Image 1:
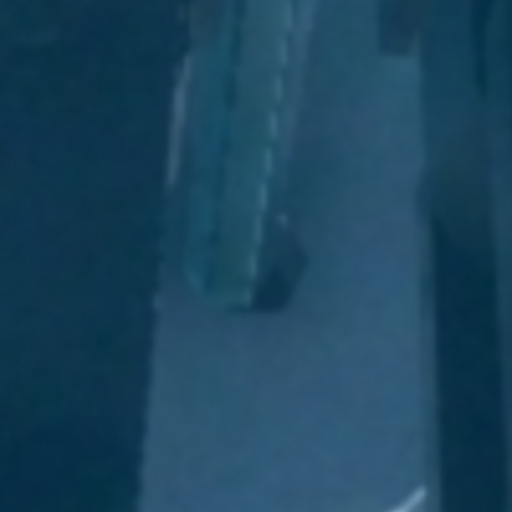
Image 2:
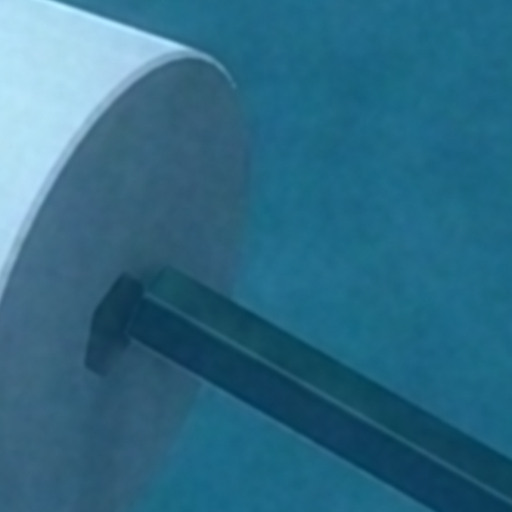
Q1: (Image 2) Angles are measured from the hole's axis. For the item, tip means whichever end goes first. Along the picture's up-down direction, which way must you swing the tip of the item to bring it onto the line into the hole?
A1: Downward

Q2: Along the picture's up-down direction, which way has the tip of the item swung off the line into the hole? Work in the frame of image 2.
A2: Upward

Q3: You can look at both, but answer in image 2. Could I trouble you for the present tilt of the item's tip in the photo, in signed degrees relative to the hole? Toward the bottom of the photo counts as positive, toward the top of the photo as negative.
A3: -9°

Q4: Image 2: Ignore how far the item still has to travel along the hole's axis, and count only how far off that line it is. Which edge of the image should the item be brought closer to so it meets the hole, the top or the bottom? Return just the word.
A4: bottom

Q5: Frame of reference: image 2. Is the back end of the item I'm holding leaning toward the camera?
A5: No.
